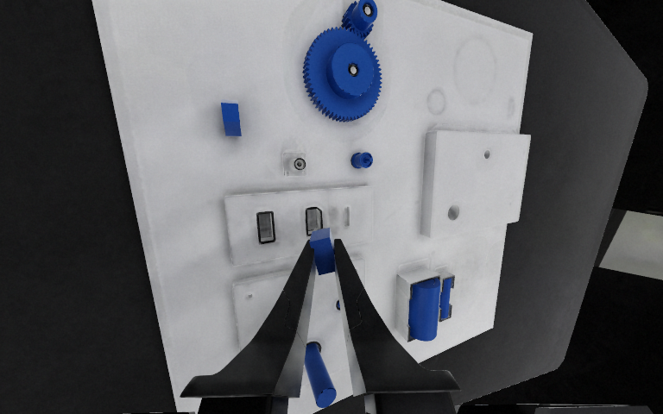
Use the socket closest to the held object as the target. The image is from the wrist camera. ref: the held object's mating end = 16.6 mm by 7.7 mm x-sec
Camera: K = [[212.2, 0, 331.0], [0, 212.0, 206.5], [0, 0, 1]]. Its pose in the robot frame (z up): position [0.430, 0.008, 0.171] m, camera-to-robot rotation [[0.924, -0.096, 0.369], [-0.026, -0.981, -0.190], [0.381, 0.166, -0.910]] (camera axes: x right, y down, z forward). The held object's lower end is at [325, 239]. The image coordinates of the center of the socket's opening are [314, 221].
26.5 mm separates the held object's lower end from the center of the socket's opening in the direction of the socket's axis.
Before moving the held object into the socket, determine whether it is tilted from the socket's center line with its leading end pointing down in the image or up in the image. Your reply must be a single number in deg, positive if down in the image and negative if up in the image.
-2
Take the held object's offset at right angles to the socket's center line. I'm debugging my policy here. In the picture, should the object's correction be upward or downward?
Upward
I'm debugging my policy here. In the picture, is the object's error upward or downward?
Downward
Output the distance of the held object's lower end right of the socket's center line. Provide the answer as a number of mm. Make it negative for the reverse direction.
-1
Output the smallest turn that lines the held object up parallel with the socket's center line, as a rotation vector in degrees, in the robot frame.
[-1, 22, 0]
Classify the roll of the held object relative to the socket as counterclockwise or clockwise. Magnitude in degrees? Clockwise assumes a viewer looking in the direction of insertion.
13° counterclockwise
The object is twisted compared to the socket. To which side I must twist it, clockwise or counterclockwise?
Clockwise
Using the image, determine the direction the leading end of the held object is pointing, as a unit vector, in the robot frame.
[0.38, 0.02, -0.93]
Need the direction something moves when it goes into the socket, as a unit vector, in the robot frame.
[0.00, 0.00, -1.00]
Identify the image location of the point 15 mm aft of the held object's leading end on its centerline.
[324, 248]
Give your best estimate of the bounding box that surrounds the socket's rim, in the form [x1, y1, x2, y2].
[307, 208, 320, 234]
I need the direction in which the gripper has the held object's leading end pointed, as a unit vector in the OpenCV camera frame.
[0.00, -0.21, 0.98]
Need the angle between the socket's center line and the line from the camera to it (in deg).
22
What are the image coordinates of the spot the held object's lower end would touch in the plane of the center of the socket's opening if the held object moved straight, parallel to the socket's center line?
[313, 229]
